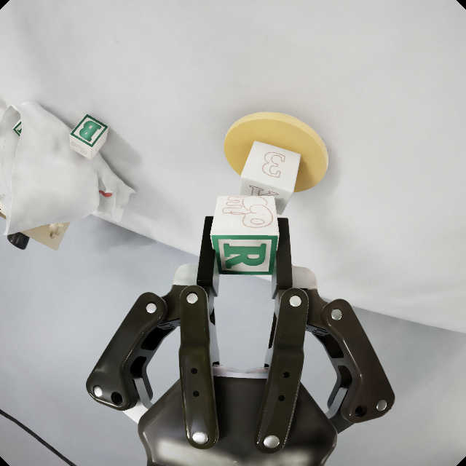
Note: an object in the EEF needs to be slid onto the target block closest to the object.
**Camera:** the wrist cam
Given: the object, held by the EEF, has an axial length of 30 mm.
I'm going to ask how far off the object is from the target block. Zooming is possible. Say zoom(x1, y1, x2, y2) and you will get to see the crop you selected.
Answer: zoom(180, 180, 340, 340)
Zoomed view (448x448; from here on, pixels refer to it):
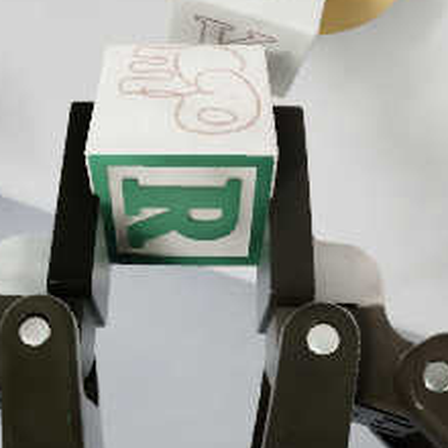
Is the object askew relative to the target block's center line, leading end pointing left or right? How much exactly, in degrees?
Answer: left, 11°
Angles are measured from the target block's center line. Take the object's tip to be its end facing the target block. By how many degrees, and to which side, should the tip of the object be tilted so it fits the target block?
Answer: 11° to the right
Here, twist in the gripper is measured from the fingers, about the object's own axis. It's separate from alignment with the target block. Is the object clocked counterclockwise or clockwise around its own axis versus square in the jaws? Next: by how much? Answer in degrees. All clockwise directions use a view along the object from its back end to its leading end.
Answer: counterclockwise, 1°
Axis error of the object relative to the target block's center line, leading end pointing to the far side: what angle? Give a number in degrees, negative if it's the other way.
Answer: 26
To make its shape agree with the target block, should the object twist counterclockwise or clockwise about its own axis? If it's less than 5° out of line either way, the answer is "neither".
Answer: clockwise
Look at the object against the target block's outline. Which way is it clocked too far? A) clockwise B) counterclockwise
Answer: B
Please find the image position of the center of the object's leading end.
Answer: (186, 102)
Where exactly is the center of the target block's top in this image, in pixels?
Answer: (232, 50)
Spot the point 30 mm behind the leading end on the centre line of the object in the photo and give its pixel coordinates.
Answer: (182, 215)
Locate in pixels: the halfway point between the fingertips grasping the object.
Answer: (186, 131)
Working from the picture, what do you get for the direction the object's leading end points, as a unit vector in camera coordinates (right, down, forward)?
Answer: [0.07, -0.69, 0.72]
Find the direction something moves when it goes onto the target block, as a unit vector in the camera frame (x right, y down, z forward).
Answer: [0.31, -0.88, 0.35]
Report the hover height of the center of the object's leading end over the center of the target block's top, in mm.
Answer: 14.8 mm
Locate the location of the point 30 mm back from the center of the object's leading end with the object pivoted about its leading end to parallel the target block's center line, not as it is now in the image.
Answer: (140, 239)
